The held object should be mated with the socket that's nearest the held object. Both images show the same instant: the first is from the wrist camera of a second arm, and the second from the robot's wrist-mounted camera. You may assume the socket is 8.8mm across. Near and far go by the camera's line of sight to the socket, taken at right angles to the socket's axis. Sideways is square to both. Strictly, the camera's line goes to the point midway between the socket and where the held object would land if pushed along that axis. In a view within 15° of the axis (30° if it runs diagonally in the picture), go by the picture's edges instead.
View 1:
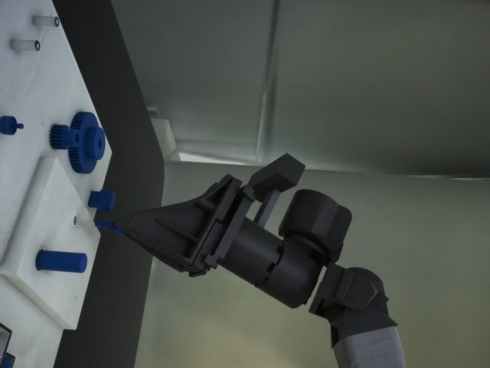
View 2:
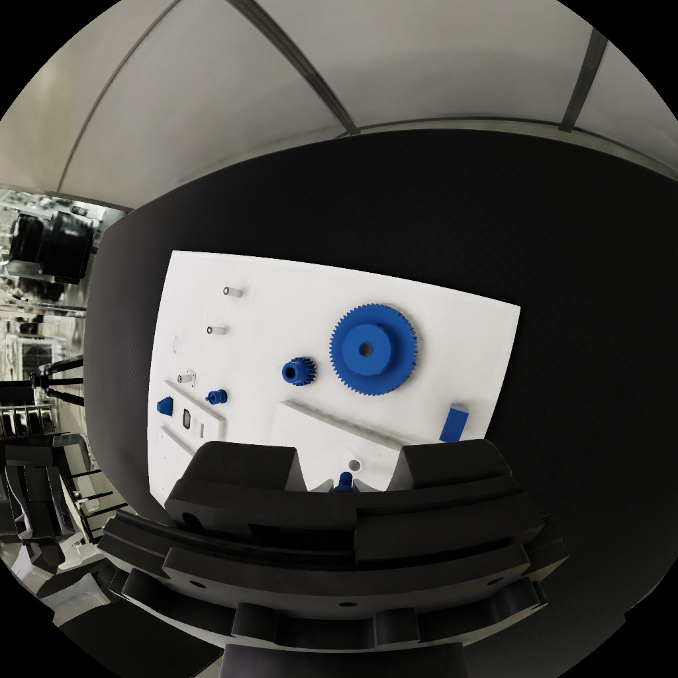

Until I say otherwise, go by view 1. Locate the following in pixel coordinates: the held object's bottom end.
(95, 222)

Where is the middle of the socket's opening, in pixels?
(75, 220)

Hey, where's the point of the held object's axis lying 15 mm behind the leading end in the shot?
(111, 225)

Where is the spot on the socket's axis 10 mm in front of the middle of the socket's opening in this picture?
(85, 221)

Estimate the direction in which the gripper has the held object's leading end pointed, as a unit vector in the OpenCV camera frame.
[-0.94, -0.22, -0.24]

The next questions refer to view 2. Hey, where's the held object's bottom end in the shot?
(346, 476)

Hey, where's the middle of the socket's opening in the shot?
(354, 465)

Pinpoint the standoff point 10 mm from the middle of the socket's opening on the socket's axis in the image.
(349, 470)

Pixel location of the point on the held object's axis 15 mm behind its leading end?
(344, 488)

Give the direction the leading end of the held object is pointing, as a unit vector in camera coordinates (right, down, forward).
[0.10, -0.03, 0.99]

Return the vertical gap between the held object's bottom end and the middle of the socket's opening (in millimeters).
18.9 mm

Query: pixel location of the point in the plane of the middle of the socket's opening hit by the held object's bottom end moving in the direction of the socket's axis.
(356, 465)

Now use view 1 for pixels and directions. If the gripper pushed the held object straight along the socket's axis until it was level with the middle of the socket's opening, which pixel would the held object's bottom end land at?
(76, 220)

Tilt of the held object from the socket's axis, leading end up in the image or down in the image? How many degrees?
up, 7 degrees

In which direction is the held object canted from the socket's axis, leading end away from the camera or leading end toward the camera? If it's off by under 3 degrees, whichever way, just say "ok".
toward

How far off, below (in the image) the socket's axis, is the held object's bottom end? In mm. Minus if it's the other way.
0.3

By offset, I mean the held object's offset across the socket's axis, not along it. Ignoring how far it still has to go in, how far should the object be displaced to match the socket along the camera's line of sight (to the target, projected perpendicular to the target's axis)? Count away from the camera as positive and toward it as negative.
-1.8 mm
